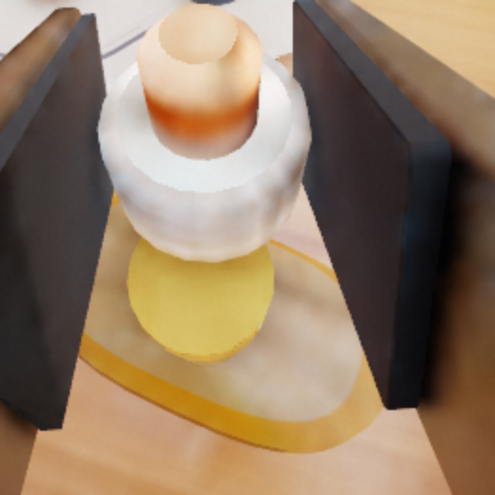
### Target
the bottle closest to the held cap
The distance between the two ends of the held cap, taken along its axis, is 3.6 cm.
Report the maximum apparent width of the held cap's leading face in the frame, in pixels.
182
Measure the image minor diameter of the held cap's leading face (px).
162
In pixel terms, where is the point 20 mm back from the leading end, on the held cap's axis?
(203, 108)
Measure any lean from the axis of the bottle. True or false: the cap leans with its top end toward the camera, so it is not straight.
False
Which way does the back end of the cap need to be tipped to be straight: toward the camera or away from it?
The back end needs to be tipped toward the camera.
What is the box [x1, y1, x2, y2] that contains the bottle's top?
[127, 205, 274, 355]
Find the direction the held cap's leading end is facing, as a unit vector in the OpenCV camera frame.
[0.04, 0.53, 0.85]
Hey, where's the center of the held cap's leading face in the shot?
(208, 173)
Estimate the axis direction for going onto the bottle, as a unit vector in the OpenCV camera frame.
[0.04, 0.45, 0.89]
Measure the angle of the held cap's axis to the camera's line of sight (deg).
27
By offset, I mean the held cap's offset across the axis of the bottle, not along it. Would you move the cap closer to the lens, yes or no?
Yes
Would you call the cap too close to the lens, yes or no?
No
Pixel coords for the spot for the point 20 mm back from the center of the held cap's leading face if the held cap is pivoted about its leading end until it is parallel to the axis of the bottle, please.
(203, 120)
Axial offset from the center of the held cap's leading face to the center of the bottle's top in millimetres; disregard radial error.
Hard to tell when looking along the axis: probably 3 to 14 mm. A side view would help.
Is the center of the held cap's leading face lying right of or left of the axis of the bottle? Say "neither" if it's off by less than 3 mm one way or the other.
right
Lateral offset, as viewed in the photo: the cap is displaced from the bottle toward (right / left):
Right
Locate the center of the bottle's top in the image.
(200, 276)
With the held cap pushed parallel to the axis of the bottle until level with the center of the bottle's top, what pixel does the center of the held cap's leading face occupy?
(210, 188)
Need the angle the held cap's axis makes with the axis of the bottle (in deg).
6
